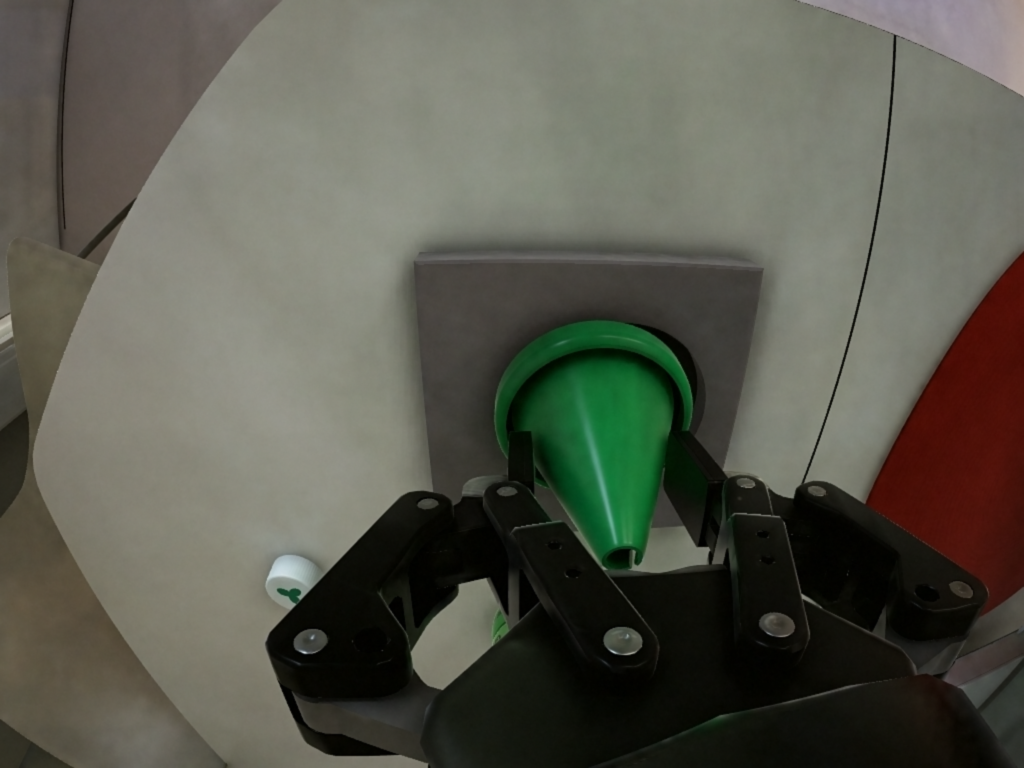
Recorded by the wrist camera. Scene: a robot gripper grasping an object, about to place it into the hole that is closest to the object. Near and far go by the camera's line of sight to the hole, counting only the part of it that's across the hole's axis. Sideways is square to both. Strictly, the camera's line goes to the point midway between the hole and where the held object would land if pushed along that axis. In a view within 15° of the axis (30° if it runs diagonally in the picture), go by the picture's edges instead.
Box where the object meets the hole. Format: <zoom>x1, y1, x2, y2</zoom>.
<zoom>420, 190, 820, 590</zoom>
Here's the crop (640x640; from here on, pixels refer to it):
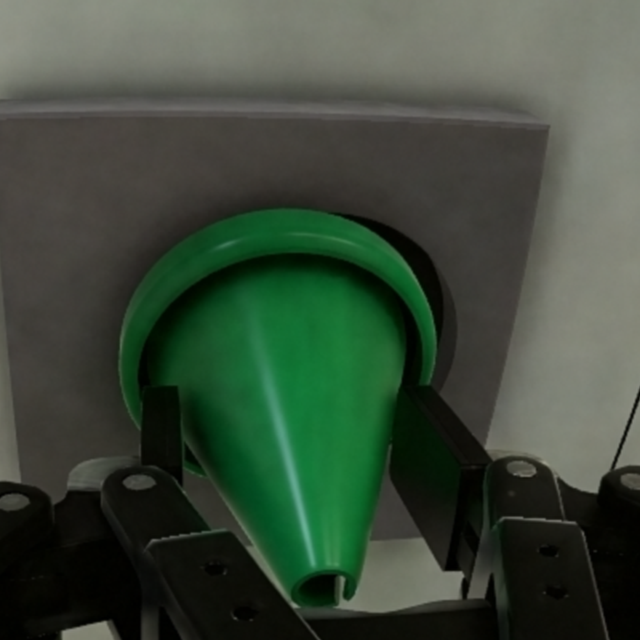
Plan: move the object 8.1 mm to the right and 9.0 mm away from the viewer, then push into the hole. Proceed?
No. Swing the object's back end 3 degrees to the right and 5 degrees toward the viewer, pivoting on its leading end. Then make that move, and push it straight in.
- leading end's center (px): (276,348)
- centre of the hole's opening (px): (314,354)
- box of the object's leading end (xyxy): [120, 207, 426, 461]
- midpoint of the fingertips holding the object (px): (287,424)
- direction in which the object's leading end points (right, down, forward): [0.00, -0.55, 0.84]
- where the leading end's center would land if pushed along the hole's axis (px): (272,333)
